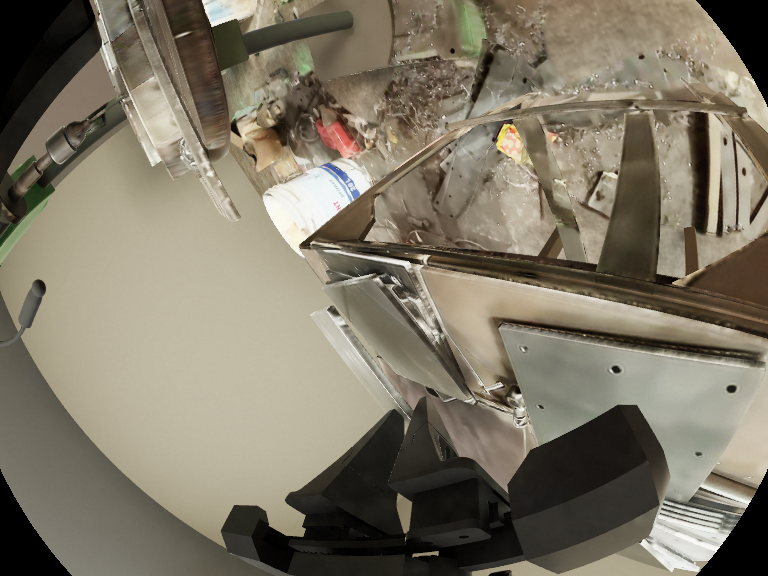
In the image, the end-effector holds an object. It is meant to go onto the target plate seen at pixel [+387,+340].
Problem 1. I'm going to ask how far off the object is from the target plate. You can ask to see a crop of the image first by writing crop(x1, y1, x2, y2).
crop(270, 160, 660, 550)
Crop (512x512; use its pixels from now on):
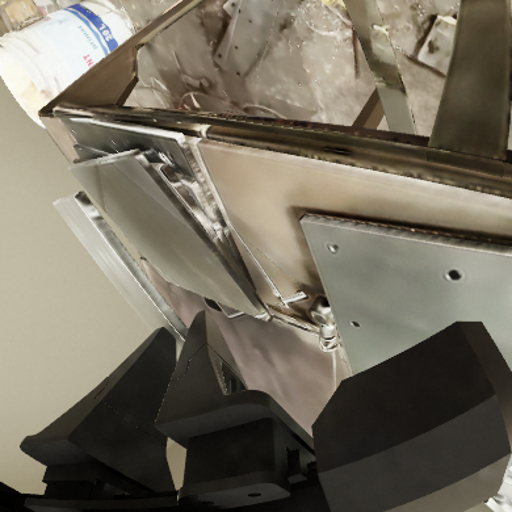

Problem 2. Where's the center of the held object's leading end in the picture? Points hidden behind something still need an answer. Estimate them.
(136, 290)

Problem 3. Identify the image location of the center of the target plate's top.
(153, 237)

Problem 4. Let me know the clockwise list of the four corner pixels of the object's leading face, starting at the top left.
(56, 199), (83, 189), (256, 410), (162, 336)

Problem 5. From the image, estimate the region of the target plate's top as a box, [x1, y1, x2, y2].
[66, 151, 267, 322]

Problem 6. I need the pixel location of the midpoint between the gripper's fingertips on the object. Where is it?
(188, 322)

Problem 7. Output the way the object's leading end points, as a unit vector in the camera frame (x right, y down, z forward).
[0.76, -0.57, 0.32]

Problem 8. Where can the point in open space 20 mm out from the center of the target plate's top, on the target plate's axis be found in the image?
(132, 259)

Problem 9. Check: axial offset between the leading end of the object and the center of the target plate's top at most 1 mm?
No

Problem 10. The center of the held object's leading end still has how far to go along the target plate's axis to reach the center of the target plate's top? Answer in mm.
36.5 mm

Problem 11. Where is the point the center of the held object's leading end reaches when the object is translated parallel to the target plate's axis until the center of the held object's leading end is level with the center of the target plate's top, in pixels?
(181, 242)

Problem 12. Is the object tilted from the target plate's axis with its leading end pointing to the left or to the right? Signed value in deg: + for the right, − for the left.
7

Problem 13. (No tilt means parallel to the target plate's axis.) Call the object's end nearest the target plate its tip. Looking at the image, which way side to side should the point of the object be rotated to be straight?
Left

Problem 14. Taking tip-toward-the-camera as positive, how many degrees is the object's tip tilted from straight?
2 degrees

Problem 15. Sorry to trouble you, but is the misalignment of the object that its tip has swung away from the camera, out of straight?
No

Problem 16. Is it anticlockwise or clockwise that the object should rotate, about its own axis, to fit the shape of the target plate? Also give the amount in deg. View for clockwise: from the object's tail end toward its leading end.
Clockwise, 7 deg

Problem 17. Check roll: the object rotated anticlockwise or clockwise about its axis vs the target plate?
Anticlockwise

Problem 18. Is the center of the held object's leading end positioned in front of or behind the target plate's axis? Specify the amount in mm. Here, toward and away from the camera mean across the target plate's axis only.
Can't tell exactly from this view: somewhere between 40.0 mm in front and 26.0 mm in front. A closer look or another angle would help.
